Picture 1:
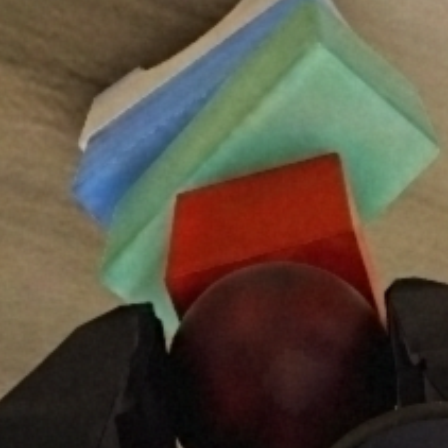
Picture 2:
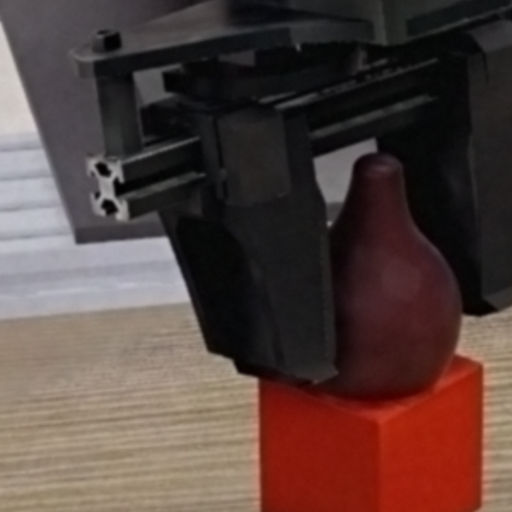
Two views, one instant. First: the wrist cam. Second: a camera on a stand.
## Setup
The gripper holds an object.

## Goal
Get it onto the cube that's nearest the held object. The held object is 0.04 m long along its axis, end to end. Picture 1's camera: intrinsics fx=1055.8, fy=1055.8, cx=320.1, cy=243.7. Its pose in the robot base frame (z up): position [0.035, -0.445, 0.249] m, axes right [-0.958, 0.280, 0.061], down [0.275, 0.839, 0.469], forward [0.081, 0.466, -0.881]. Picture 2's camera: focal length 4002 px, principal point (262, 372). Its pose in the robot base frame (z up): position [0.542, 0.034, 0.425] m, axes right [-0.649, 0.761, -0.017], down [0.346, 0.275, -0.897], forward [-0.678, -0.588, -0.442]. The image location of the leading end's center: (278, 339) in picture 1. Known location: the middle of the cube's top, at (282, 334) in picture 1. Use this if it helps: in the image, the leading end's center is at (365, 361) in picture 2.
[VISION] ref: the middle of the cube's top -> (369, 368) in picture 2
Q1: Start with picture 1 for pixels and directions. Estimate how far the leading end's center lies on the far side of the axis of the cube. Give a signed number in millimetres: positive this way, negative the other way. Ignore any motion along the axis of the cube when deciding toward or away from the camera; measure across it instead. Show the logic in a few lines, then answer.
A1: Picture 1: leading end at (278, 339), cube at (282, 334)
Picture 2: leading end at (365, 361), cube at (369, 368)
Let g be the gap along the axis, d the offset away from picture 1's camera, and s the offset to the right in picture 1
s ≈ -0.6 mm
In picture 1 it looks 0.8 mm out along the axis: 0.54 g + 0.84 d = 0.8
In picture 2 it looks 1.3 mm out along the axis: 0.9 g - 0.36 d + 0.26 s = 1.3
Solving: g = 1.6 mm, d = -0.1 mm
=> -0.1
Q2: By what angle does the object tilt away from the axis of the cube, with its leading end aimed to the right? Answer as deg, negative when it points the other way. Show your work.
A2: Leading end at (278, 339)
20 mm back along its center line: (284, 434)
If it were straight, that would be at (282, 424)
The difference has a component of 1.3 px to the right
At about 7.66 px/mm, that's 1.3 / 7.66 = 0.2 mm
Its back end leans asin(0.2 / 20) = 1° that way, so its leading end points to the left
=> -1
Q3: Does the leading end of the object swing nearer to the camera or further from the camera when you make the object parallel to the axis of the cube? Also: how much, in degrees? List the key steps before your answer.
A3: If it were straight, the object would be seen about 33° from end-on
It's seen about 38° from end-on
Its back end leans 38 - 33 = 5° further from the camera, so its leading end points nearer to the camera
=> Further, 5 degrees
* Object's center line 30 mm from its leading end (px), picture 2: (375, 208)
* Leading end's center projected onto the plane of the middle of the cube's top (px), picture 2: (365, 369)
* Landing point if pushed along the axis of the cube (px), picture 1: (278, 333)
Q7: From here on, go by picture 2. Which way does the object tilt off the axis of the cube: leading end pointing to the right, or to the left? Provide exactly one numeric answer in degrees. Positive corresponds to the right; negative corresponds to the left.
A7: -3
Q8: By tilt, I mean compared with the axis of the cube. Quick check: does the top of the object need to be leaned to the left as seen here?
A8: Yes.
